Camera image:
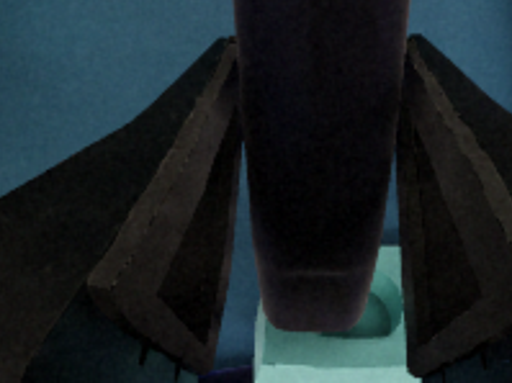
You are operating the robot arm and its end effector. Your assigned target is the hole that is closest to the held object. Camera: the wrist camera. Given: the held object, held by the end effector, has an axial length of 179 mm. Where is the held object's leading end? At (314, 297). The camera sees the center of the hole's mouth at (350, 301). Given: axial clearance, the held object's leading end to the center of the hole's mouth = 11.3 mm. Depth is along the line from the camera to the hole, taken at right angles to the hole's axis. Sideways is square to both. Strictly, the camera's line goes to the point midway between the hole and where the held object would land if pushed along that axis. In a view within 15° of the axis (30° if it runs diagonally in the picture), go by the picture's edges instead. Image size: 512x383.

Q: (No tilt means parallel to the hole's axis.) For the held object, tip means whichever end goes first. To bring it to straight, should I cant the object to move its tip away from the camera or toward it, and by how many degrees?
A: Tip toward the camera, 9°

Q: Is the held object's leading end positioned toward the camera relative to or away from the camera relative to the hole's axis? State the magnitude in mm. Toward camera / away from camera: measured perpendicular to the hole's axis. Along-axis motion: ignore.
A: Toward, 10 mm

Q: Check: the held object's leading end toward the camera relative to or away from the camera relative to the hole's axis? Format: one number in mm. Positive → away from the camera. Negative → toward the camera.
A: -10

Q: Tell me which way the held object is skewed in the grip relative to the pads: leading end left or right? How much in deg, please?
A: Right, 1°

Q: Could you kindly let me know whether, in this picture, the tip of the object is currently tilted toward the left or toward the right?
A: The tip is tilted toward the right.

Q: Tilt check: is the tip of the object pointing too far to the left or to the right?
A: right

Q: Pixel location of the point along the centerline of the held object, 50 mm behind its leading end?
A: (317, 213)

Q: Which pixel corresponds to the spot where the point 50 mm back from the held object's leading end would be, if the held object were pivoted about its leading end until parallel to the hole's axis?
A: (348, 198)

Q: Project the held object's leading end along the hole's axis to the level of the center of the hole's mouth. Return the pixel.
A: (308, 313)

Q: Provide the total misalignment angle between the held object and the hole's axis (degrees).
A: 11°
